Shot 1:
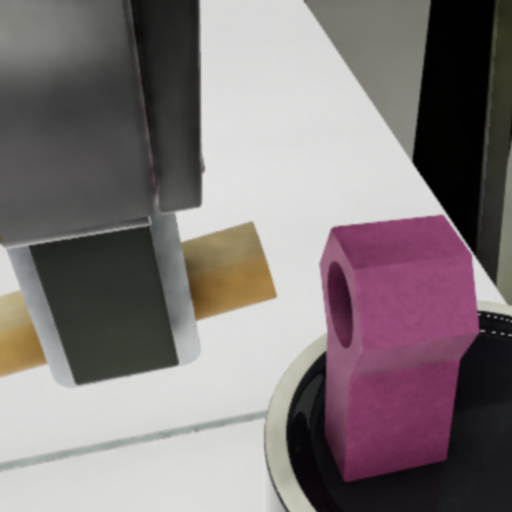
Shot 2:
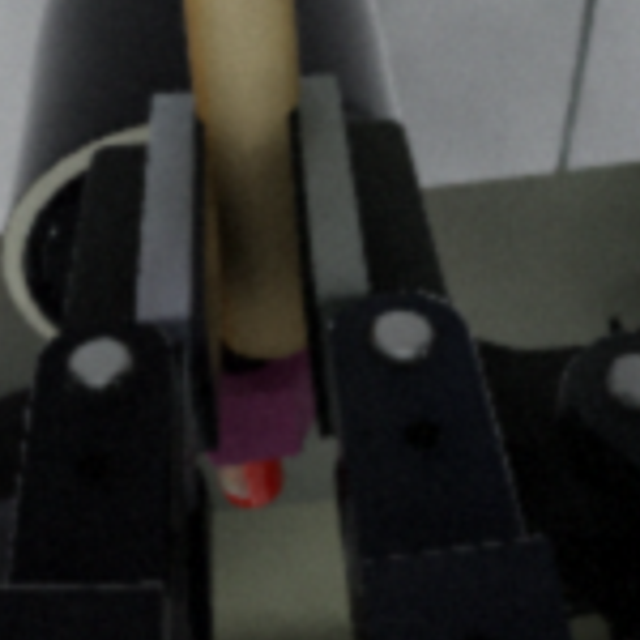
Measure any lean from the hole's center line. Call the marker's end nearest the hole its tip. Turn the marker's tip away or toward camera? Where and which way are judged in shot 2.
away

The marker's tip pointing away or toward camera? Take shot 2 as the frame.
toward

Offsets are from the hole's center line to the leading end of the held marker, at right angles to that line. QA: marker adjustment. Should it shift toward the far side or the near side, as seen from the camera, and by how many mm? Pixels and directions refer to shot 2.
Far side, 7.8 mm

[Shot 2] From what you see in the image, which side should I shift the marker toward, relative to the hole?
The left
